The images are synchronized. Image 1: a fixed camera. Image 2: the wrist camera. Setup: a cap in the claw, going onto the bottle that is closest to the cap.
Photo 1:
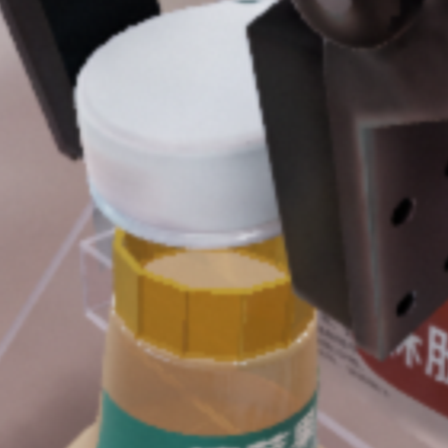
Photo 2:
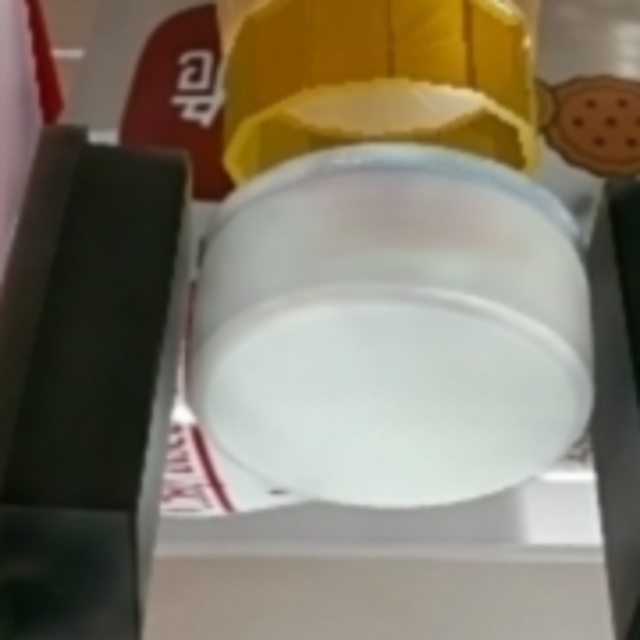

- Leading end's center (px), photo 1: (215, 164)
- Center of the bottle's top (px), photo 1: (216, 235)
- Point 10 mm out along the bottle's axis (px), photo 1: (219, 179)
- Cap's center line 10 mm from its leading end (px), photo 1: (212, 109)
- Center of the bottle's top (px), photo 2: (382, 163)
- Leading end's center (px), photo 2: (392, 268)
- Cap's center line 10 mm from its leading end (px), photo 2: (391, 351)
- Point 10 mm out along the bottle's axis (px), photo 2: (384, 249)
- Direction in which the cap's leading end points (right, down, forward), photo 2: [0.01, -0.76, 0.65]
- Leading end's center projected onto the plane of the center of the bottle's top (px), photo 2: (389, 162)
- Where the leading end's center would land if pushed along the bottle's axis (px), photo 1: (211, 233)
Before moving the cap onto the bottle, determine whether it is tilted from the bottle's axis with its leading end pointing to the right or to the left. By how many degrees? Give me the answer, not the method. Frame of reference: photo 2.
Right, 2 deg
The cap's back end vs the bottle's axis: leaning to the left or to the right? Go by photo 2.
Left
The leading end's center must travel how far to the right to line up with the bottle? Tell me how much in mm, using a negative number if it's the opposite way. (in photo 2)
-0.7
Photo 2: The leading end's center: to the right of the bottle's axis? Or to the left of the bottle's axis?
Right
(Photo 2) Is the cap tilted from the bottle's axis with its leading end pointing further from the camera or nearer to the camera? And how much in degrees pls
Further, 12 deg
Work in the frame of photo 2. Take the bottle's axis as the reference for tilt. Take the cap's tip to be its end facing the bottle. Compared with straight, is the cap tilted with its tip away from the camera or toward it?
It's tilted with its tip away from the camera.
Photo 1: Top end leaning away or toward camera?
toward
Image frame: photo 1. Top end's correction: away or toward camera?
away
